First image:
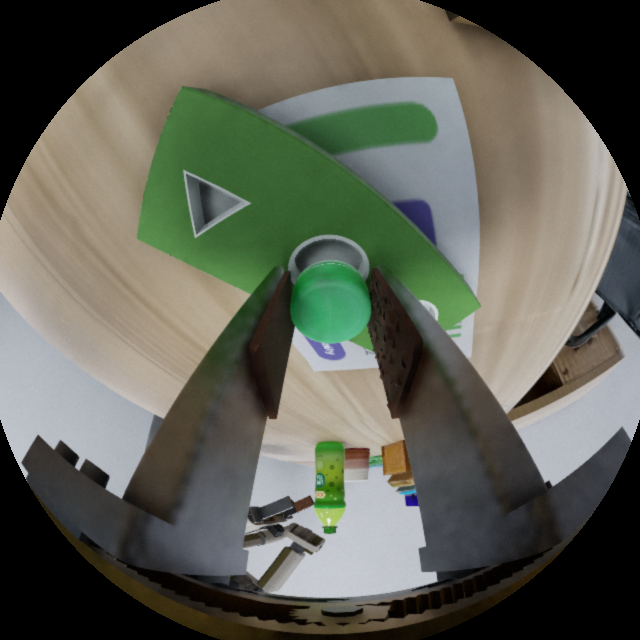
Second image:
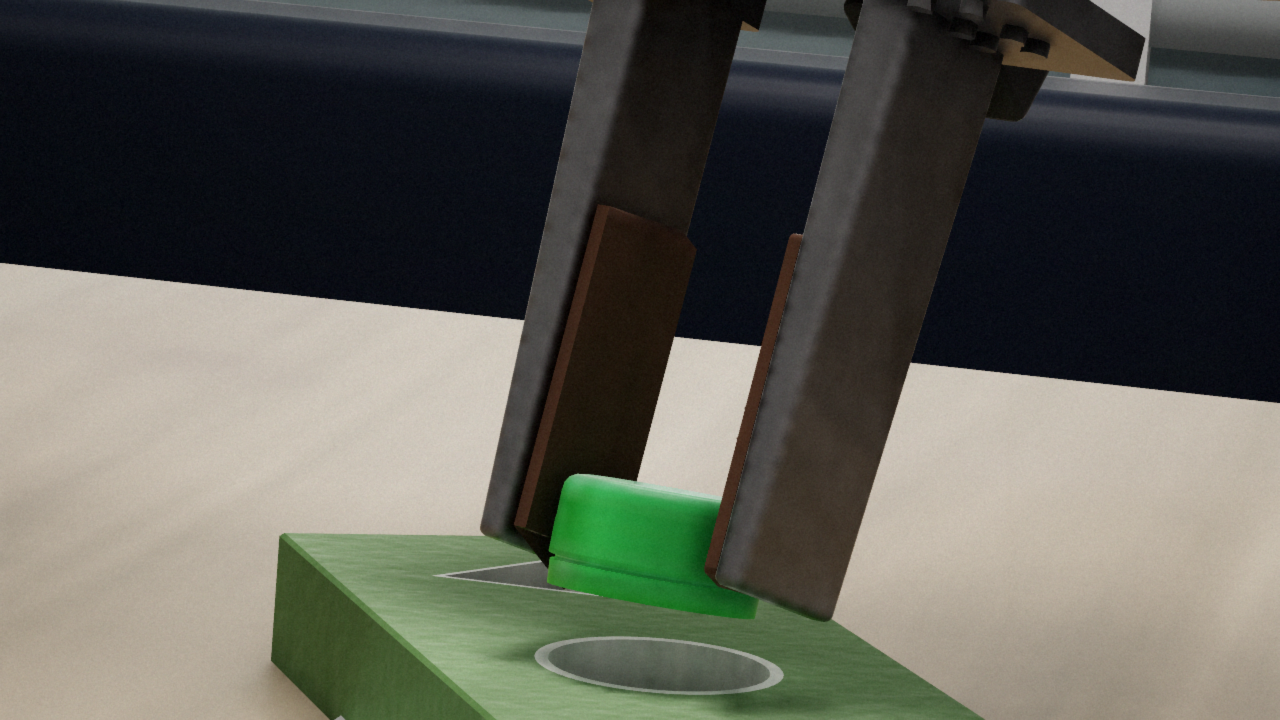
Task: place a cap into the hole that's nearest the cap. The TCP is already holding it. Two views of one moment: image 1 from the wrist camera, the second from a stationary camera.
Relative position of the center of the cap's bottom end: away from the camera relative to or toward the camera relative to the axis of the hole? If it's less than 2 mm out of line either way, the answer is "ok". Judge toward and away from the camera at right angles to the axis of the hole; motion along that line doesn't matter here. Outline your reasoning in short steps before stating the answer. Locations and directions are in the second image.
The second image: leading end at (650, 600), hole at (659, 664)
The first image: leading end at (330, 292), hole at (328, 270)
Let g be the gap along the axis, d the offset away from the second image's camera, and s the offset to the right in the second image
s ≈ -1.8 mm
In the second image it looks 8.8 mm out along the axis: 0.98 g + 0.22 d = 8.8
In the first image it looks 9.0 mm out along the axis: 0.59 g - 0.68 d - 0.43 s = 9.0
Solving: g = 9.8 mm, d = -3.6 mm
Answer: toward

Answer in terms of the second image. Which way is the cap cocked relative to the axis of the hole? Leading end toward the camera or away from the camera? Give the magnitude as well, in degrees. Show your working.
Leading end at (650, 600)
10 mm back along its center line: (663, 528)
If it were straight, that would be at (656, 528)
The difference has a component of 2.2 px away from the camera
At about 1.39 px/mm, that's 2.2 / 1.39 = 1.6 mm
Its back end leans asin(1.6 / 10) = 9° that way, so its leading end points toward the camera
Answer: toward, 9°

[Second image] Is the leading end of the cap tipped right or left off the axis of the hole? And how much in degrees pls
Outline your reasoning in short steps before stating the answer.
Leading end at (650, 600)
10 mm back along its center line: (663, 528)
If it were straight, that would be at (656, 528)
The difference has a component of 6.9 px right
At about 7.29 px/mm, that's 6.9 / 7.29 = 0.9 mm
Its back end leans asin(0.9 / 10) = 5° that way, so its leading end points left
Answer: left, 5°
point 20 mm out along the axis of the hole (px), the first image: (329, 303)
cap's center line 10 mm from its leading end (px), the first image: (330, 307)
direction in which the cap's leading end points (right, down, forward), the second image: [-0.17, 0.98, 0.00]
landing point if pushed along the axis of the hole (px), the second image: (645, 669)
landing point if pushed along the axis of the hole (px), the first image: (329, 278)
